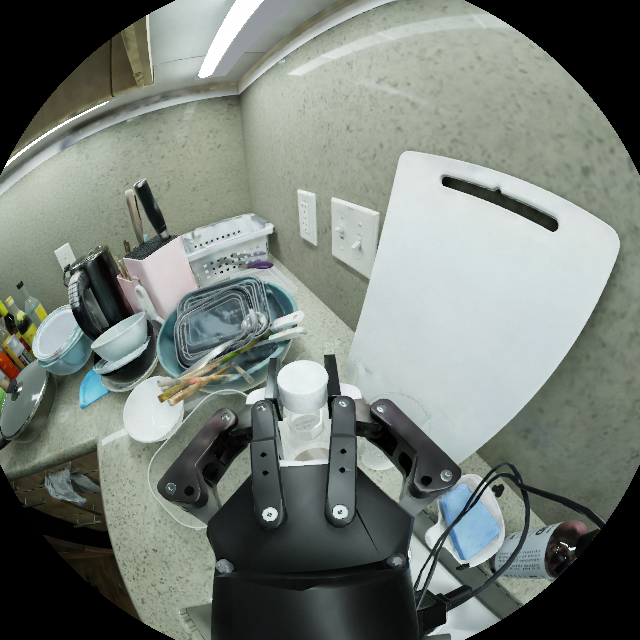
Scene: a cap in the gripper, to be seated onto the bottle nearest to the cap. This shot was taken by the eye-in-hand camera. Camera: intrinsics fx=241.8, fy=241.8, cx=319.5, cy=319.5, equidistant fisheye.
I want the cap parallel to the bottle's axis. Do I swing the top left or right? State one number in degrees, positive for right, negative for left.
-2.4

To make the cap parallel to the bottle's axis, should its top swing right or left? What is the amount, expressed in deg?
2.4° left

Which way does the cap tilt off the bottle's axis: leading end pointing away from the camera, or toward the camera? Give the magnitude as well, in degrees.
11.8° toward

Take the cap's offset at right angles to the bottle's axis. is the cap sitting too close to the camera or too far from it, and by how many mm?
too far from the camera, 6 mm

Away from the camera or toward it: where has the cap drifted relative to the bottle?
Away from it
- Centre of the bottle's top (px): [304, 416]
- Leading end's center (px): [304, 395]
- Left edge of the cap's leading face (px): [280, 398]
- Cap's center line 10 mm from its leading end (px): [303, 384]
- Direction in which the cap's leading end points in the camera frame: [0.03, 0.87, 0.50]
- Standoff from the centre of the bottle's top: 0.017 m
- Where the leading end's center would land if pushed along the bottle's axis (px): [306, 407]
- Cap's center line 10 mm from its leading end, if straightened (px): [303, 386]
